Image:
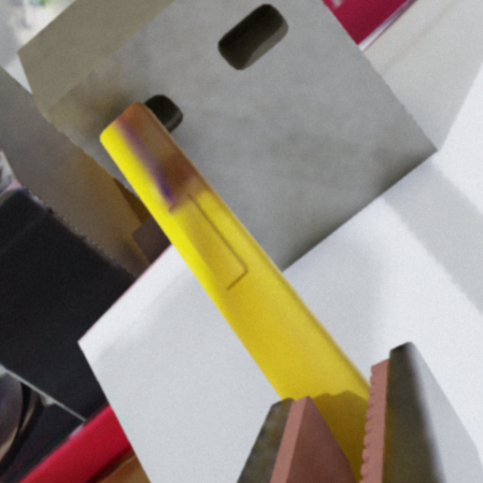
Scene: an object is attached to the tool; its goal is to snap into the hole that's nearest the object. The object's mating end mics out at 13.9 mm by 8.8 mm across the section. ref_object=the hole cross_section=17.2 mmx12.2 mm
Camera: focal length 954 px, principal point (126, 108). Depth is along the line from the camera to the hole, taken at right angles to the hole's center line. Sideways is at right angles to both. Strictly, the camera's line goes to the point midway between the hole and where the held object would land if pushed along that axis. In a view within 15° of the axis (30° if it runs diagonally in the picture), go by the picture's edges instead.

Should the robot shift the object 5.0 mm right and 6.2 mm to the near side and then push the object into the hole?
Not yet. That move goes the wrong way. Swing the object's tail end 7 degrees left and 6 degrees to the near side, pivoting on its leading end. Move the object 5.0 mm right and 6.2 mm to the far side. Then slide it straight in.
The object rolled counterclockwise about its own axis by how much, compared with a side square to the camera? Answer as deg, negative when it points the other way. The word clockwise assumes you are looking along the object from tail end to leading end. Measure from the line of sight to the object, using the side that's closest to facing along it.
+9
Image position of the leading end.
(123, 122)
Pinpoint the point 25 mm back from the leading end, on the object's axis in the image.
(169, 184)
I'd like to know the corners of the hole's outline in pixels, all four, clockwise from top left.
(107, 134), (160, 89), (188, 117), (136, 160)
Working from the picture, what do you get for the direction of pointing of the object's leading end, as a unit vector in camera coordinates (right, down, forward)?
[-0.41, -0.53, 0.74]
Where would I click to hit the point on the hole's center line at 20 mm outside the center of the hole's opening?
(173, 172)
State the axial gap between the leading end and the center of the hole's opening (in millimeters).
2.6
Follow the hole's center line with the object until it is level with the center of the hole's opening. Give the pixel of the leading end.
(120, 117)
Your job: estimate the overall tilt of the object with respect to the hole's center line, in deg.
9
